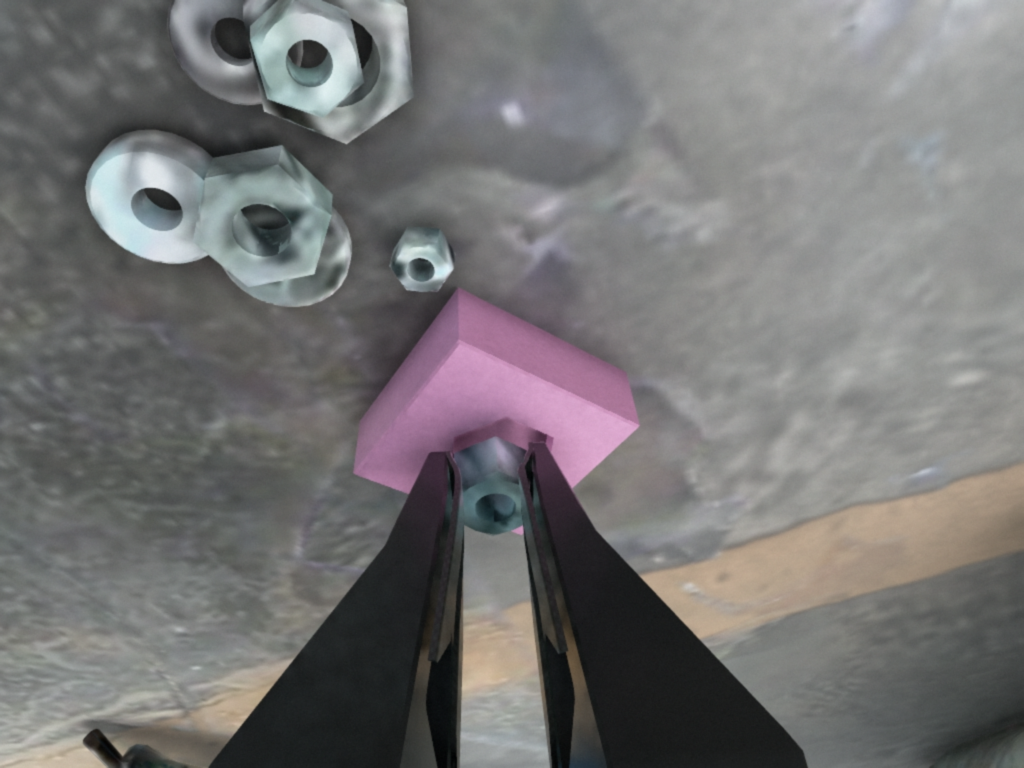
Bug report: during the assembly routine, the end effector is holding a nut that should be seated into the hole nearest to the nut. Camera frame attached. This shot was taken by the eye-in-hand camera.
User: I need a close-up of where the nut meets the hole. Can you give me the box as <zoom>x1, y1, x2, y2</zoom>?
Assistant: <zoom>410, 330, 640, 560</zoom>
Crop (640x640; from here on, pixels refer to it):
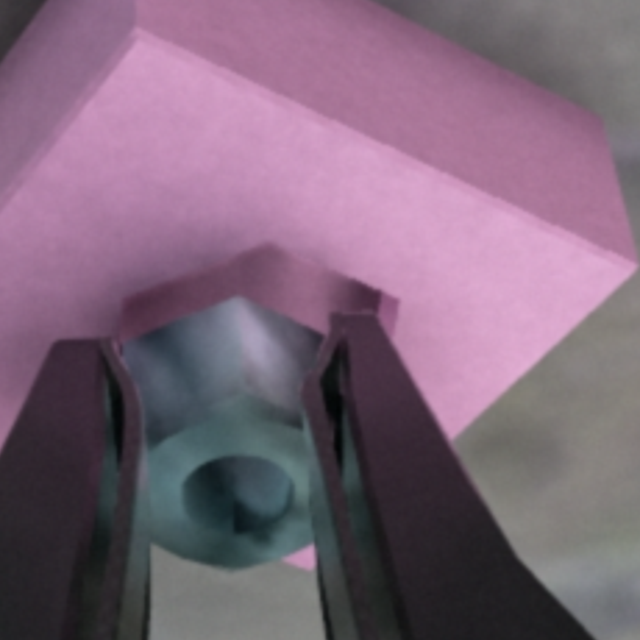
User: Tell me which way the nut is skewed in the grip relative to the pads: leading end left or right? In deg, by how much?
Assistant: 0.8° left
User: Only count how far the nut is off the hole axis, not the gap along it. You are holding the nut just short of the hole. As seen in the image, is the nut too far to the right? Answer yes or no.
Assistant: No
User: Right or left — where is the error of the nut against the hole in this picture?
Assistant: Left
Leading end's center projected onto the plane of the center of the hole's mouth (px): [229, 354]
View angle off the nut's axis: 44.9°
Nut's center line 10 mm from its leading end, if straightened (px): [236, 490]
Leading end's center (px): [231, 381]
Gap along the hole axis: 2.6 mm
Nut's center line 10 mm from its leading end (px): [237, 484]
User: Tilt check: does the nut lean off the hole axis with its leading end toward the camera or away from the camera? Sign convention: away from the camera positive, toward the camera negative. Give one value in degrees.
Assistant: 4.0
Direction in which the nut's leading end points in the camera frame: [-0.06, -0.62, 0.78]
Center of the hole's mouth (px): [255, 354]
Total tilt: 4.0°
